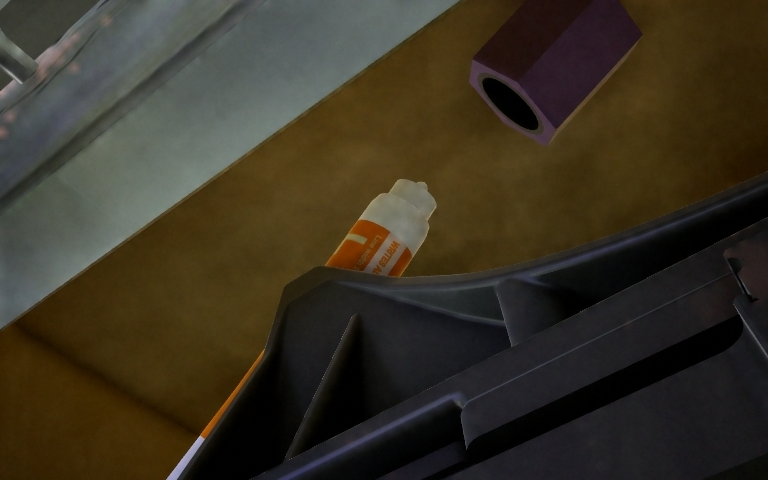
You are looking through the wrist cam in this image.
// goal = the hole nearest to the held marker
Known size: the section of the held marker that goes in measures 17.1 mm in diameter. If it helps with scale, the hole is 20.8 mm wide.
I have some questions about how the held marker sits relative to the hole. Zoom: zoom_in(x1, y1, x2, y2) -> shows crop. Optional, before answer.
zoom_in(210, 0, 580, 370)
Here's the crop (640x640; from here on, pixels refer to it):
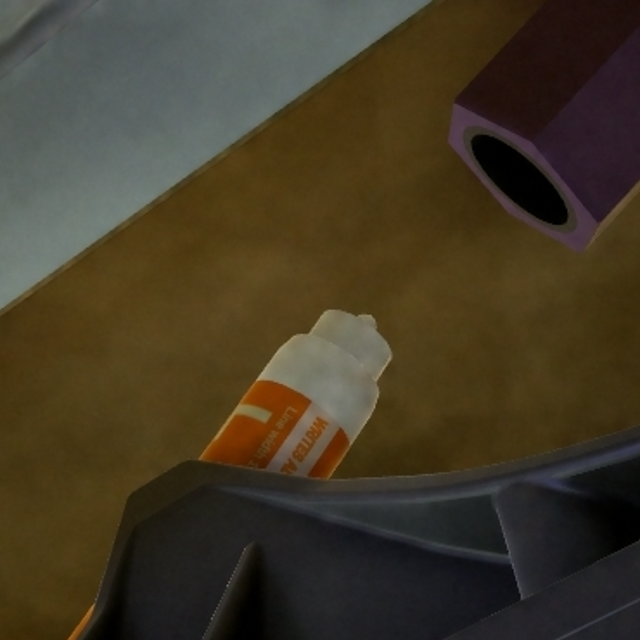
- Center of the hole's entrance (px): (518, 180)
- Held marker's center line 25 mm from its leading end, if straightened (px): (260, 436)
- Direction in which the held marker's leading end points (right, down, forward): [0.54, -0.77, 0.33]
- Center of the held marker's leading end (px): (370, 317)
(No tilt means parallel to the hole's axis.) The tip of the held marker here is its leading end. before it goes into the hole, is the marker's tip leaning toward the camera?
no
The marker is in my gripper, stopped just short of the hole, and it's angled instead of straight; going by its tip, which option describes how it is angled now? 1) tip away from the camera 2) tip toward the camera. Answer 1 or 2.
1
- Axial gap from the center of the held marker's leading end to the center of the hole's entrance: 35.1 mm
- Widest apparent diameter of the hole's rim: 126 px
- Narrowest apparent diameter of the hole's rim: 41 px
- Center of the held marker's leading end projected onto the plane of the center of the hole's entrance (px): (522, 152)
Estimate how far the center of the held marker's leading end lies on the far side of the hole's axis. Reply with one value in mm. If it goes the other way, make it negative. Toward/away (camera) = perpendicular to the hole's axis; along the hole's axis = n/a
-10.9
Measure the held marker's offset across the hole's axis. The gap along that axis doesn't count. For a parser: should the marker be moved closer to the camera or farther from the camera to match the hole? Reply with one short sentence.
It should be moved farther from the camera.
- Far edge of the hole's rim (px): (505, 194)
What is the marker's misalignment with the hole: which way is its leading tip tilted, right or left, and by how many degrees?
Left, 7 degrees
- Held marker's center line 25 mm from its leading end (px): (281, 444)
